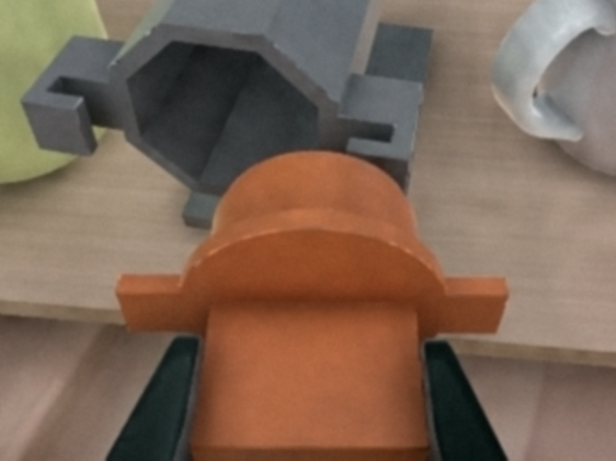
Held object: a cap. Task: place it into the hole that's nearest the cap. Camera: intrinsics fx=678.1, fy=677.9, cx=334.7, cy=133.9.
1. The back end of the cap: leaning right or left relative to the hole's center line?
right
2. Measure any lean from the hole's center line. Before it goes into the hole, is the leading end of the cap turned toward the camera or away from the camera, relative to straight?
away
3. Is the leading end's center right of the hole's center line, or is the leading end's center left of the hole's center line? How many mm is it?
right, 23.4 mm
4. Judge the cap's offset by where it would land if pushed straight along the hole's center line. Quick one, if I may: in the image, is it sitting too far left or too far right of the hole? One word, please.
right
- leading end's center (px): (315, 216)
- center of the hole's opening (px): (224, 124)
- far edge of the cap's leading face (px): (291, 269)
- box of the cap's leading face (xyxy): [221, 148, 409, 272]
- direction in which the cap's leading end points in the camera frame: [0.00, -0.68, 0.74]
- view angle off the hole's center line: 47°
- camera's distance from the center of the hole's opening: 14.3 cm
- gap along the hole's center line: 14.8 mm
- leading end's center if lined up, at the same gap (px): (200, 175)
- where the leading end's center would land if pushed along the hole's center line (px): (330, 162)
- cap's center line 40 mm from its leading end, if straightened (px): (258, 415)
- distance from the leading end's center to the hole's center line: 23.4 mm
